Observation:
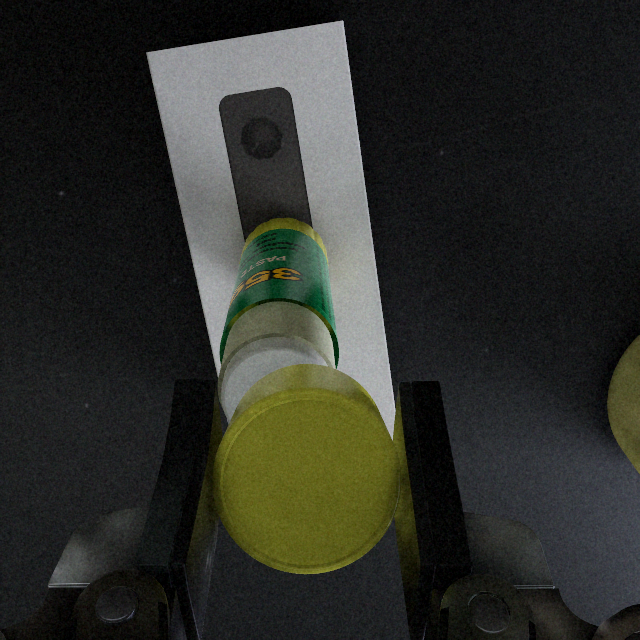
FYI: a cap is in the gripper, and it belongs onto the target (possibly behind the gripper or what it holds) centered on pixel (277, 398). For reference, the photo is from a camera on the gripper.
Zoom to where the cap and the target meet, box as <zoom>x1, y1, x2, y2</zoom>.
<zoom>60, 250, 430, 620</zoom>
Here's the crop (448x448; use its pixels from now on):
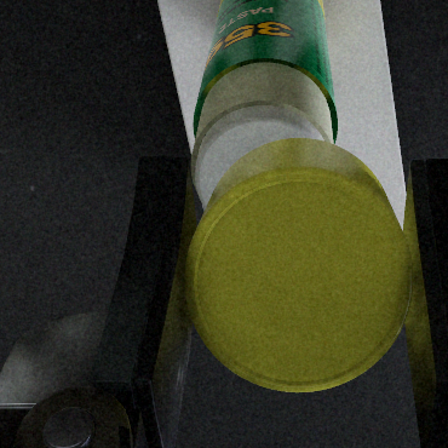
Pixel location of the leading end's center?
[299, 231]
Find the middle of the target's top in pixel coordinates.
[262, 179]
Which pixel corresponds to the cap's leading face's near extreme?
[301, 137]
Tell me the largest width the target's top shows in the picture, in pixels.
138
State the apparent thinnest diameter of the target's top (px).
123
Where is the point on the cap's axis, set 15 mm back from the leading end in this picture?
[299, 255]
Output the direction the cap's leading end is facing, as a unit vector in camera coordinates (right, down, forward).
[-0.02, -0.07, 1.00]
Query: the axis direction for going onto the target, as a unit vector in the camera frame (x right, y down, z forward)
[-0.03, -0.35, 0.94]
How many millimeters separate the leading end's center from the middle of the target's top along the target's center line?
21 mm
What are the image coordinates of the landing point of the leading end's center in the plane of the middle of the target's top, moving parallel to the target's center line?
[297, 174]
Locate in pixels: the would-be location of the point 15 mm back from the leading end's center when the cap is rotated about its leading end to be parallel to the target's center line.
[300, 283]
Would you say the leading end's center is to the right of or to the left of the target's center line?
right
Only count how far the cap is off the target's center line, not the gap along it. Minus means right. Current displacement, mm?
-6 mm
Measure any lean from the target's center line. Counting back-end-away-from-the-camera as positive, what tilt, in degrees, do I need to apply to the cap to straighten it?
16.5 degrees
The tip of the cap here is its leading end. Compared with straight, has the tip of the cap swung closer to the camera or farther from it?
farther
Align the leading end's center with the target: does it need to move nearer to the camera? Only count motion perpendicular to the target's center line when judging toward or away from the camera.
no
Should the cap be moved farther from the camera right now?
Yes
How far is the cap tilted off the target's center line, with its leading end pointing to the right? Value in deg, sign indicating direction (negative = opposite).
1.0
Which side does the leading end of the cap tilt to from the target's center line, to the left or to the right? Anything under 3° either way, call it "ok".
ok
